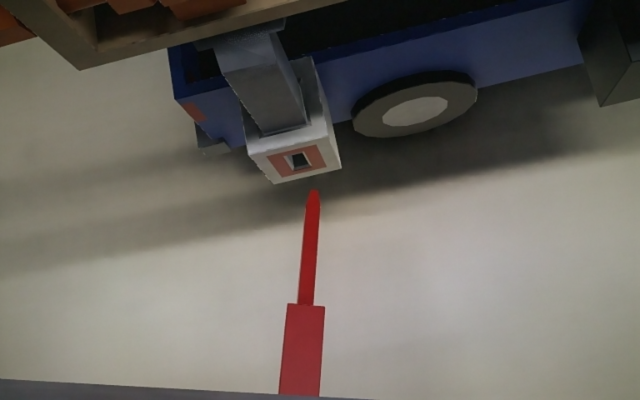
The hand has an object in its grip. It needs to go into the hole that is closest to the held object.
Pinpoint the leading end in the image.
[313, 194]
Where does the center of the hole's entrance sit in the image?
[297, 161]
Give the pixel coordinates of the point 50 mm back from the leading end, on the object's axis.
[298, 373]
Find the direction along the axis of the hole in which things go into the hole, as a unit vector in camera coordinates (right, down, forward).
[-0.19, -0.95, 0.26]
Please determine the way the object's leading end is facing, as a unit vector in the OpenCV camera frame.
[0.07, -0.88, 0.48]
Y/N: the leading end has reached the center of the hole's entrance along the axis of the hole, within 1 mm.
No
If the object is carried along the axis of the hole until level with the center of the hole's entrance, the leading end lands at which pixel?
[306, 159]
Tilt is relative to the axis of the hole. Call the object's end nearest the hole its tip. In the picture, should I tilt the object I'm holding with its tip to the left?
Yes
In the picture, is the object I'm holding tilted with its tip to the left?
No
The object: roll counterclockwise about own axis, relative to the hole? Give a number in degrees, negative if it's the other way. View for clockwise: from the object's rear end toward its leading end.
-13.7
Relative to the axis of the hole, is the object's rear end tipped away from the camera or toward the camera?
Toward
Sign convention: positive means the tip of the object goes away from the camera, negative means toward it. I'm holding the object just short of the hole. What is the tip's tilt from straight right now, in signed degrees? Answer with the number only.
14.3
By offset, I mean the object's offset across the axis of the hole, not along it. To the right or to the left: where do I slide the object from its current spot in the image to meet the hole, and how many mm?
To the left, 2.6 mm
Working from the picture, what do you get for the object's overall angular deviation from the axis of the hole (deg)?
19.9°
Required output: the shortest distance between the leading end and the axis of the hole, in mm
2.6 mm
